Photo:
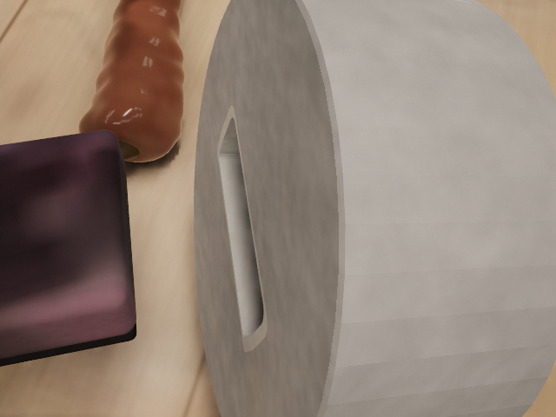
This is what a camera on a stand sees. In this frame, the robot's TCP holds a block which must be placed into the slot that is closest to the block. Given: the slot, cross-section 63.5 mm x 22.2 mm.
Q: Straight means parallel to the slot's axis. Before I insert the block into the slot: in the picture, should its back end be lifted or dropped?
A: Lifted

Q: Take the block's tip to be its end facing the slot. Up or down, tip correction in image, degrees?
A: Down 9°

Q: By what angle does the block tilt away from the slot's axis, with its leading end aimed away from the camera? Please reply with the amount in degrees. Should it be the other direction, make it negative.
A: -11

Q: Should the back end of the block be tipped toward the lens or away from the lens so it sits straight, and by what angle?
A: Toward the lens, 11°

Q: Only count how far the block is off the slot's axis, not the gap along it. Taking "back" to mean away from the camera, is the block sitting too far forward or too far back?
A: too far back

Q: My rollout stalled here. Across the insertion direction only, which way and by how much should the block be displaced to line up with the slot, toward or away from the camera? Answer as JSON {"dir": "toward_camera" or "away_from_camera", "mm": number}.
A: {"dir": "toward_camera", "mm": 2.3}

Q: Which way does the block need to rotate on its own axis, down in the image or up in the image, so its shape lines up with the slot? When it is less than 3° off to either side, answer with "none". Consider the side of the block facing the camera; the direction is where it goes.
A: Down

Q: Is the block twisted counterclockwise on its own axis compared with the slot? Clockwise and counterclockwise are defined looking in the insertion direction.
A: Yes
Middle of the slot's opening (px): (238, 224)
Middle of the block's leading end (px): (128, 225)
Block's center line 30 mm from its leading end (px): (14, 244)
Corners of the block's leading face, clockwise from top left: (116, 126), (129, 174), (142, 340), (126, 297)
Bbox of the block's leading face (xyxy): [116, 126, 142, 340]
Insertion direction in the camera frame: [0.94, -0.01, 0.33]
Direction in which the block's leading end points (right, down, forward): [0.98, -0.17, 0.14]
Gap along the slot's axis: 0.0307 m
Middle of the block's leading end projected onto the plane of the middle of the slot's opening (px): (236, 223)
